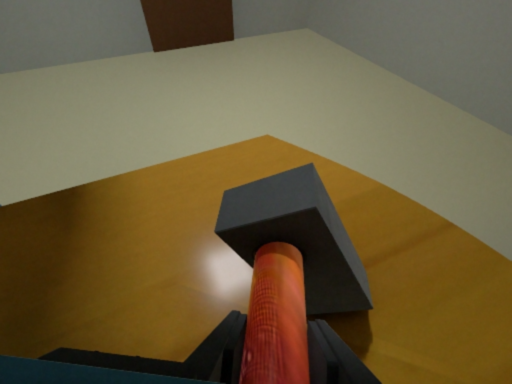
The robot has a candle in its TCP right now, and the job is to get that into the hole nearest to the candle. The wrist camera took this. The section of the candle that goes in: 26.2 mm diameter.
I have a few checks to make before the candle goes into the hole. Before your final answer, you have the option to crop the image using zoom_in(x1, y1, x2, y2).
zoom_in(170, 144, 410, 384)
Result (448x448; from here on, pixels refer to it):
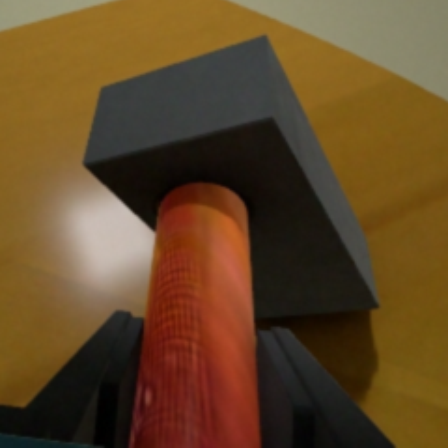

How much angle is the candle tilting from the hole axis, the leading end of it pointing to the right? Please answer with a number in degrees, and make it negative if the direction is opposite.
-1

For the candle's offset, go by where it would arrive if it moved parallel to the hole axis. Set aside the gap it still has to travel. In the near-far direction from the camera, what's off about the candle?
It's too near the camera.

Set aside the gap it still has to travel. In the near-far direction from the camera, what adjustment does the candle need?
Move it farther from the camera.

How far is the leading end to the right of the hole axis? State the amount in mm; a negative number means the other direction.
-0.2

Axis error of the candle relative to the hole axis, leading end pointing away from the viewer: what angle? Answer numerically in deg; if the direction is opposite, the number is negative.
13

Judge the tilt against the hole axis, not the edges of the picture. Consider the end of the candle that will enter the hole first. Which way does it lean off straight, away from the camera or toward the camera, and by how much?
Away from the camera, 13°
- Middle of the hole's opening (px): [203, 210]
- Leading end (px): [202, 213]
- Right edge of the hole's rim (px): [251, 213]
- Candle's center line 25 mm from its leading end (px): [200, 289]
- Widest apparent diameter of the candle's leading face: 89 px
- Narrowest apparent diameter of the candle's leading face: 60 px
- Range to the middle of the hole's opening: 15.6 cm
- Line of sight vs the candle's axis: 48°
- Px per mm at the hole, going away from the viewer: 1.7
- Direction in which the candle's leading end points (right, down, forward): [0.09, -0.56, 0.82]
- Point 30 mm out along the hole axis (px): [199, 311]
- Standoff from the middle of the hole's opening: 3.4 mm
